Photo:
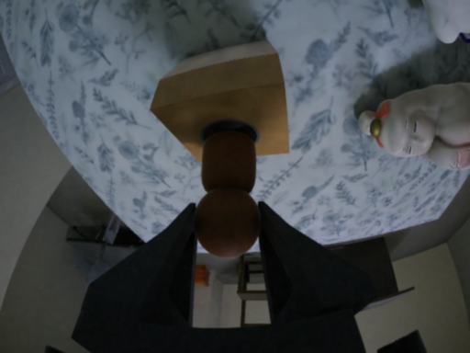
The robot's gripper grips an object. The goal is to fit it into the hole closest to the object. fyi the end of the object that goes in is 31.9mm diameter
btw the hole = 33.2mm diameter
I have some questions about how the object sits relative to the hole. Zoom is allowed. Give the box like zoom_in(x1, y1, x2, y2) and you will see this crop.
zoom_in(80, 60, 310, 290)
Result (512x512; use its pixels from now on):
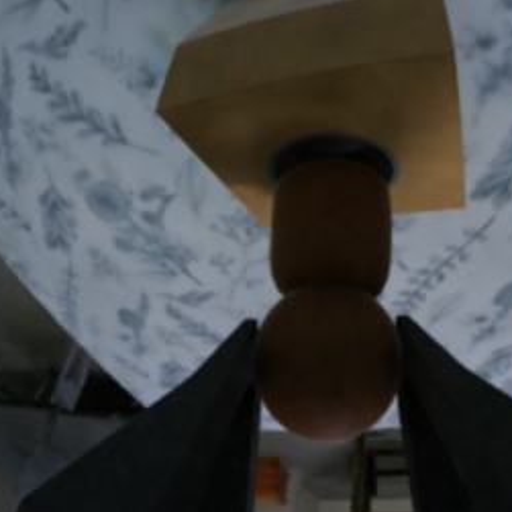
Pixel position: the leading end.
(332, 186)
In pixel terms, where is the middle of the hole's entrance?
(333, 172)
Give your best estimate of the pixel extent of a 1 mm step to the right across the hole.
3.6
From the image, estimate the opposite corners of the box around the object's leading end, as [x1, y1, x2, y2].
[277, 156, 387, 211]
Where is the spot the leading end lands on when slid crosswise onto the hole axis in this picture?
(332, 183)
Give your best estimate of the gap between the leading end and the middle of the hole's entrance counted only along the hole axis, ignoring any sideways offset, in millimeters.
3.4 mm
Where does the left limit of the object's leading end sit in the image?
(277, 185)
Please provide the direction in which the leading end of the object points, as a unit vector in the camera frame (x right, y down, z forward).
[0.02, -0.93, 0.36]
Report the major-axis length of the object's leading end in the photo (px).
110 px
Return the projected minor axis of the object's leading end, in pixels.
56 px
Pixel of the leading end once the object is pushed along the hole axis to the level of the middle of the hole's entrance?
(332, 176)
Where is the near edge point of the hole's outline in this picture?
(334, 136)
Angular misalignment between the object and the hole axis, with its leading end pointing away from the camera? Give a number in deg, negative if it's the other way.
-0.3
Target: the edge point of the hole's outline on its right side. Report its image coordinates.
(393, 175)
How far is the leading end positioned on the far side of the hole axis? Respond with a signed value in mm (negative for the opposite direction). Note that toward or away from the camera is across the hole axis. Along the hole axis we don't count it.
1.8
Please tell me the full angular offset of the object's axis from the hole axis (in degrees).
0.3°
